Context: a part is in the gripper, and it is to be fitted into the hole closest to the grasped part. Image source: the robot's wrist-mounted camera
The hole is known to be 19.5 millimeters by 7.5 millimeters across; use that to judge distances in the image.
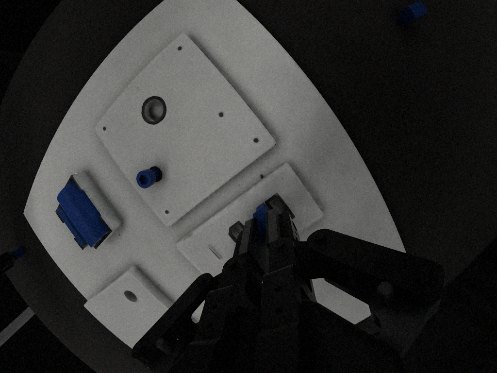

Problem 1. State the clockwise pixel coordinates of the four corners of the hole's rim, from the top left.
(268, 202), (276, 196), (291, 216), (283, 221)
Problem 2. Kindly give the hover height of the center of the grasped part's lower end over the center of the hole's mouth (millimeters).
3.0 mm
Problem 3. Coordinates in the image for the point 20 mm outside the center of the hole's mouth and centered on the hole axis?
(282, 220)
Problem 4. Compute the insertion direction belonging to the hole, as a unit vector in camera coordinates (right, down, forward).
[0.07, -0.27, 0.96]
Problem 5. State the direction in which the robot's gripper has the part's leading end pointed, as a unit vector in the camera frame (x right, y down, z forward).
[0.07, -0.38, 0.92]
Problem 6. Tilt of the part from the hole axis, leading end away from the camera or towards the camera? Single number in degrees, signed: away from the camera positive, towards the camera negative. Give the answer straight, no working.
-6
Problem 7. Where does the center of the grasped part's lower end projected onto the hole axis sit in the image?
(280, 211)
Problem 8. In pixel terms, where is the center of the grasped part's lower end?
(267, 213)
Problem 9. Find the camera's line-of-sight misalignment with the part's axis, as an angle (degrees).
29°
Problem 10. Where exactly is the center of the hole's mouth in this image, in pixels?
(280, 209)
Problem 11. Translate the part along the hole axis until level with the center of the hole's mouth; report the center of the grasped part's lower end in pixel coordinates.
(267, 212)
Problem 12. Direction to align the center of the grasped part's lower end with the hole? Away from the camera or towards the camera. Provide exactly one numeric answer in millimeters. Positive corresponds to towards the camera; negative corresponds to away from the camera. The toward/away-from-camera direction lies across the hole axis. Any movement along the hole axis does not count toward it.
0.9
